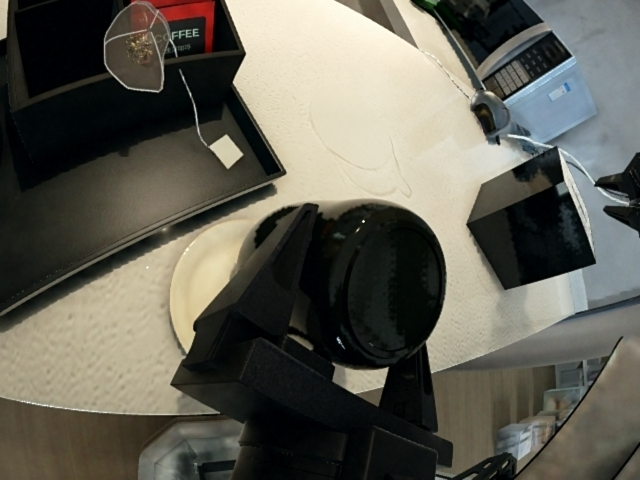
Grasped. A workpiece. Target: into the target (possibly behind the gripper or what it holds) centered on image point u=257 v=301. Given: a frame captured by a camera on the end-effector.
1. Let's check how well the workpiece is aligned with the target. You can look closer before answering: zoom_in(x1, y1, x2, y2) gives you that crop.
zoom_in(170, 90, 550, 470)
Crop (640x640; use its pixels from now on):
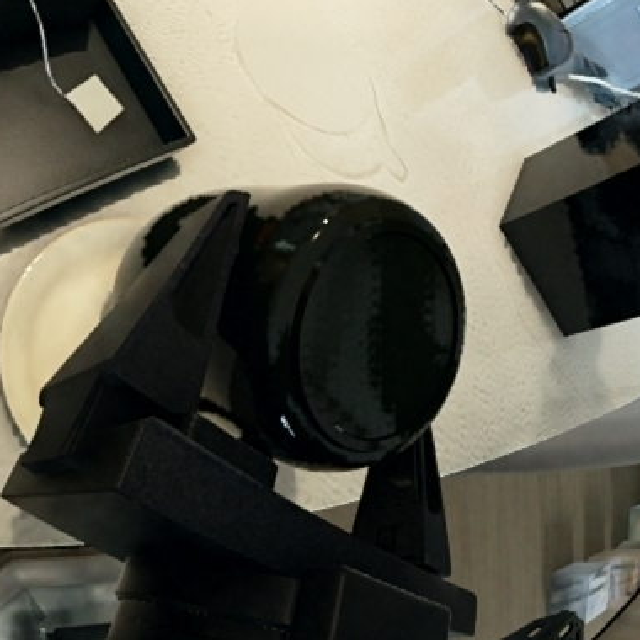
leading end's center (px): (221,306)
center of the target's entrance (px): (147,355)
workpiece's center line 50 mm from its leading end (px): (293,320)
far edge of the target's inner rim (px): (252,309)
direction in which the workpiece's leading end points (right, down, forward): [-0.50, 0.00, 0.87]
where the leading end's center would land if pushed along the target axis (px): (201,315)
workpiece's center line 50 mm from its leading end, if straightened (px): (296,270)
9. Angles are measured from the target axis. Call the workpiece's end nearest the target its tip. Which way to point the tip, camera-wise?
Toward the camera.
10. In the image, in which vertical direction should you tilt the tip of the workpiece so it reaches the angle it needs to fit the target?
Down
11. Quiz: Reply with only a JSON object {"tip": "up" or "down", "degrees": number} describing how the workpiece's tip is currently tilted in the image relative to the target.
{"tip": "up", "degrees": 16}
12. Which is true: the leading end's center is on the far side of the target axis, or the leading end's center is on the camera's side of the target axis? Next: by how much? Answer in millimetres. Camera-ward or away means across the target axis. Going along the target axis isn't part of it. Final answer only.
far side, 29.5 mm
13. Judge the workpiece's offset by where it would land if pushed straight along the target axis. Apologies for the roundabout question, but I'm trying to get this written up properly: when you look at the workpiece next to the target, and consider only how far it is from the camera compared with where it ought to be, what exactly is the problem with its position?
It's too far from the camera
